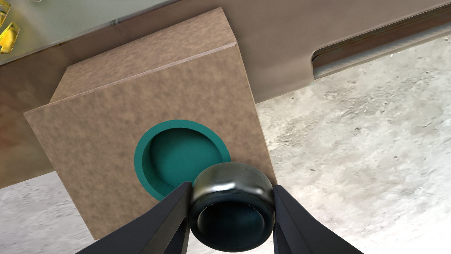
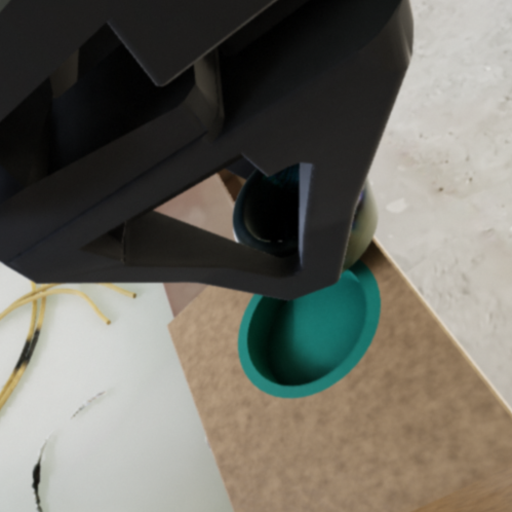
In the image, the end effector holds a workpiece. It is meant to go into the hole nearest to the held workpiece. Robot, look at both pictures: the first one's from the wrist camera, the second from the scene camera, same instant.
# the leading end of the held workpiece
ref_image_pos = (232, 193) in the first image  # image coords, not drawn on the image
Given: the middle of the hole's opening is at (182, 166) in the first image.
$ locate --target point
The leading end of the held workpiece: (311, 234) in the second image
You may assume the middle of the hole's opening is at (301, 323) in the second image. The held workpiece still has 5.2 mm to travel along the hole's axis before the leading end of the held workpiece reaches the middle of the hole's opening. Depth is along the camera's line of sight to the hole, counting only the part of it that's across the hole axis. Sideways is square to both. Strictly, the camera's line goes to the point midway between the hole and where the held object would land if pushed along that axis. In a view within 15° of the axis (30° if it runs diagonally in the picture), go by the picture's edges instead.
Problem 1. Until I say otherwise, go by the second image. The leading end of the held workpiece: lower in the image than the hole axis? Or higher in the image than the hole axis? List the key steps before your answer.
Leading end at (311, 234), hole at (301, 323)
Gap along the axis ≈ 5.2 mm
Pushed straight in, it lands at (320, 242)
Its miss has a component of 75.4 px toward the top of the picture
Scale that way ≈ 3.76 px/mm
Offset = 75.4 / 3.76 = 20.1 mm
Answer: Higher
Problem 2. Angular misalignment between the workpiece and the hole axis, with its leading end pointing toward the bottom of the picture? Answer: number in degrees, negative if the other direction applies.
9
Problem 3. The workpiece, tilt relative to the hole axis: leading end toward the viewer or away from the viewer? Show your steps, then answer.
Leading end at (311, 234)
10 mm back along its center line: (299, 213)
If it were straight, that would be at (293, 216)
The difference has a component of 2.5 px toward the viewer
At about 2.62 px/mm, that's 2.5 / 2.62 = 1.0 mm
Its rear end leans asin(1.0 / 10) = 6° that way, so its leading end points away from the viewer
Answer: Away
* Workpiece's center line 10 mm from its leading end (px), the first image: (231, 210)
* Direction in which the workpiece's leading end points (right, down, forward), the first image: [0.06, -0.49, 0.87]
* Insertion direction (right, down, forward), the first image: [0.06, -0.32, 0.94]
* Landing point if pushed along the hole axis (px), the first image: (232, 186)
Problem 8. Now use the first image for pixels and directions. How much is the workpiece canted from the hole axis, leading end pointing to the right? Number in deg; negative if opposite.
-2
